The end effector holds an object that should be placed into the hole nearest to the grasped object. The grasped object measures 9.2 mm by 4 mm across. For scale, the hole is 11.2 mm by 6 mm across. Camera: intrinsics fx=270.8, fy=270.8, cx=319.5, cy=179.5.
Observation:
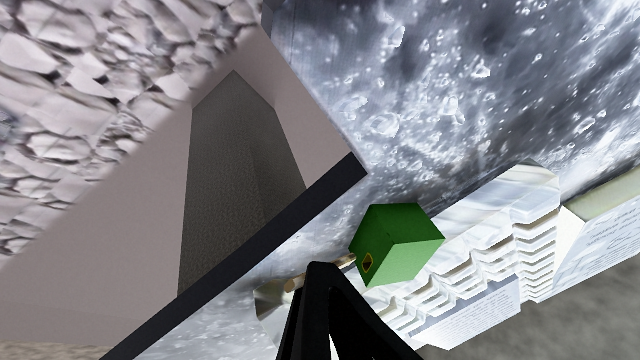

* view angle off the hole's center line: 58.7°
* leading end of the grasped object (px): (350, 258)

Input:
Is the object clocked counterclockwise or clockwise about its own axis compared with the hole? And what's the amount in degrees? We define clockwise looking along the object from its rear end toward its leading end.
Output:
Can't tell exactly from this view: somewhere between 32.0° clockwise and 5.0° clockwise. A closer look or another angle would help.
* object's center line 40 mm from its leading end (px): (295, 283)

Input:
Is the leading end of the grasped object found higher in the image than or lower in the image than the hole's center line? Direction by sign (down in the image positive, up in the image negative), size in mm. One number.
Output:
-3.4

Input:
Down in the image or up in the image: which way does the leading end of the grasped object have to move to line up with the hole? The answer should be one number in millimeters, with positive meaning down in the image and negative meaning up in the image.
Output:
3.4

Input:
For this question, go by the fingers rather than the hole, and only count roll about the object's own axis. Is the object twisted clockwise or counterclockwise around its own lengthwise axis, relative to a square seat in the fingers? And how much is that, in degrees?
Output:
Unclear from this view: somewhere between 25.0° clockwise and 3.0° counterclockwise. A closer look or another angle would help.

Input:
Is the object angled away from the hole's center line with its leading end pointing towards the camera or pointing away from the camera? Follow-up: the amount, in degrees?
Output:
away, 19.8°

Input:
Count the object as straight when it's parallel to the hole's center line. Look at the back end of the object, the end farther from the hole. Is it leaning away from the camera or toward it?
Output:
Toward it
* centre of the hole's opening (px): (367, 262)
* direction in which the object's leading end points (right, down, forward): [0.70, -0.07, 0.71]

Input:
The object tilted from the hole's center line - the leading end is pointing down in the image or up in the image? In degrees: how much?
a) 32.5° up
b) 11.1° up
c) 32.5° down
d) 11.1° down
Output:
b

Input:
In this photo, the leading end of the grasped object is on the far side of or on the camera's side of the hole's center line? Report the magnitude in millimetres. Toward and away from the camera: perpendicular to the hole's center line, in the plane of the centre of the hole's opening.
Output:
camera's side, 5.7 mm

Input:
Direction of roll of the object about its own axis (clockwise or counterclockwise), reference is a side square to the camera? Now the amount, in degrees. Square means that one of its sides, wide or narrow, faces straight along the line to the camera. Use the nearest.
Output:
Hard to tell from this view: somewhere between 1.0° clockwise and 26.0° counterclockwise. A closer look or another angle would help.
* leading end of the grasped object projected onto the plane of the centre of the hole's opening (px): (371, 256)
